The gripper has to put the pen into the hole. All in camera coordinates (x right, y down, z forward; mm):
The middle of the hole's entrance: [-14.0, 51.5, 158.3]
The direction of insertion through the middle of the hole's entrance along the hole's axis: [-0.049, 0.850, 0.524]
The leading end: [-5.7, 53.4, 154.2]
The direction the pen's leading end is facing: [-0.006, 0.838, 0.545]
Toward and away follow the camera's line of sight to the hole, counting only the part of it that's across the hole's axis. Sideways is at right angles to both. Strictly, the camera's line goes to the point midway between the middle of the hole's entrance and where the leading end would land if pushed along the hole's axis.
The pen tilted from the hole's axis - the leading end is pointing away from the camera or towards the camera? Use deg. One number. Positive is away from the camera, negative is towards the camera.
+1.3

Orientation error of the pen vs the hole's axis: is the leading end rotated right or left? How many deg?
Right, 2.5 degrees

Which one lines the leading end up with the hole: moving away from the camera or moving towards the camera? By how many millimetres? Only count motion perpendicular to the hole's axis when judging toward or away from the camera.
Away, 5 mm

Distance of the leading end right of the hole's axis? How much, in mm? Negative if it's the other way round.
+8
